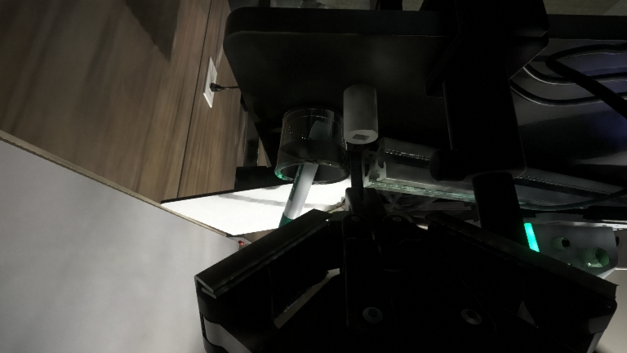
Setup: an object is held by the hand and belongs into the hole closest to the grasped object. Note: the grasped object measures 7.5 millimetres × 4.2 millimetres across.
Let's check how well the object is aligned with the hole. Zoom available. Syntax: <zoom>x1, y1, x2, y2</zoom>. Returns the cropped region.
<zoom>300, 110, 400, 210</zoom>
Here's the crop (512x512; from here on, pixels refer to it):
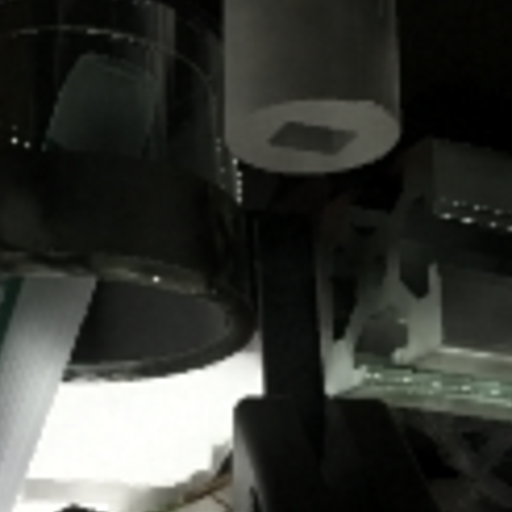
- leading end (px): (282, 219)
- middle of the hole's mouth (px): (312, 138)
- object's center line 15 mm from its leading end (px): (288, 313)
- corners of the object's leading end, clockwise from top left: (256, 211), (311, 210), (308, 228), (254, 228)
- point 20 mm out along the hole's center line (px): (315, 272)
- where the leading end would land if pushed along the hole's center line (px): (281, 128)
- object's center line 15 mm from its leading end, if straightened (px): (284, 324)

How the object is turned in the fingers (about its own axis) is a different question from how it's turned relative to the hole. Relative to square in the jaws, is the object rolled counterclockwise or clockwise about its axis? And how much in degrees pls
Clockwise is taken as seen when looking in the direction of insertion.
Unclear from this view: probably between 4.0° clockwise and 32.0° counterclockwise. I'd look again from closer, or from another side.

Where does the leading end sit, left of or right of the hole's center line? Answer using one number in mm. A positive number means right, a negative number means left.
-4.3

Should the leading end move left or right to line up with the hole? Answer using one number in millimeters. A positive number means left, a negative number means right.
-4.3

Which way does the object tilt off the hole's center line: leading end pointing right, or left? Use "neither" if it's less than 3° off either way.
neither

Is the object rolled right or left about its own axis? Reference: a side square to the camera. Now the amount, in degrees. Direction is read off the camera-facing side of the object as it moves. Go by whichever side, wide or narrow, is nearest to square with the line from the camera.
Hard to tell from this view: probably between 0.0° and 35.0° right. A closer look or another angle would help.

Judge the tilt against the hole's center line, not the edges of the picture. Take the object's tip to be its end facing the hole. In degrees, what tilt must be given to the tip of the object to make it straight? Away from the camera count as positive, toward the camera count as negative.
-13.0°

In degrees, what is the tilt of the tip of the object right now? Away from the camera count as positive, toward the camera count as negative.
+13.0°

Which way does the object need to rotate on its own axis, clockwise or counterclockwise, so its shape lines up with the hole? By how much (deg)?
Can't tell exactly from this view: somewhere between 29.0° clockwise and 6.0° counterclockwise. I'd look again from closer, or from another side.
